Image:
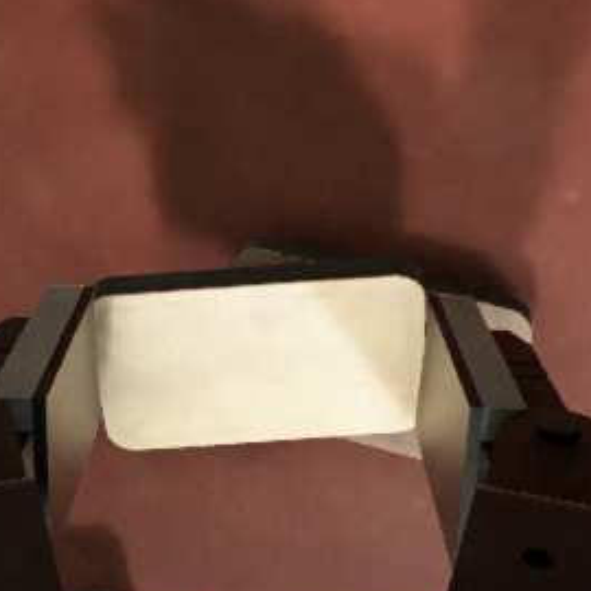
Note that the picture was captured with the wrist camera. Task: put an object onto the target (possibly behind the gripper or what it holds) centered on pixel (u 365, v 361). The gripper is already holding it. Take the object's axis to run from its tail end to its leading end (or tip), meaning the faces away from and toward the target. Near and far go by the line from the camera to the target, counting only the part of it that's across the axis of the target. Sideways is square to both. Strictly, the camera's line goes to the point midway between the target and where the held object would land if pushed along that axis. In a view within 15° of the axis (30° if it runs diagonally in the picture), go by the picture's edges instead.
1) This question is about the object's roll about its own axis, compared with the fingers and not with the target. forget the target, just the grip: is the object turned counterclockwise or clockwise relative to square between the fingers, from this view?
counterclockwise
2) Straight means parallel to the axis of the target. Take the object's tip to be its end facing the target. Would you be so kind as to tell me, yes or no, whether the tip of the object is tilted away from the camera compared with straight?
No
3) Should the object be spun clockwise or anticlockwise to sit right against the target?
clockwise
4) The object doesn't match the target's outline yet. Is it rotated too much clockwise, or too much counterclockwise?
It's rotated too much counterclockwise.
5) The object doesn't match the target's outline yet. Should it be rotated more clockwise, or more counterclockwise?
It should be rotated more clockwise.
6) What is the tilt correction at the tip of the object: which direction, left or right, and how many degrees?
Right, 20°
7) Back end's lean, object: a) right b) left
a
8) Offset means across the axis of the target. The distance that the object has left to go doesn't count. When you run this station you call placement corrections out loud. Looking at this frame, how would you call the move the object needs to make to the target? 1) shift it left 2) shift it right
2
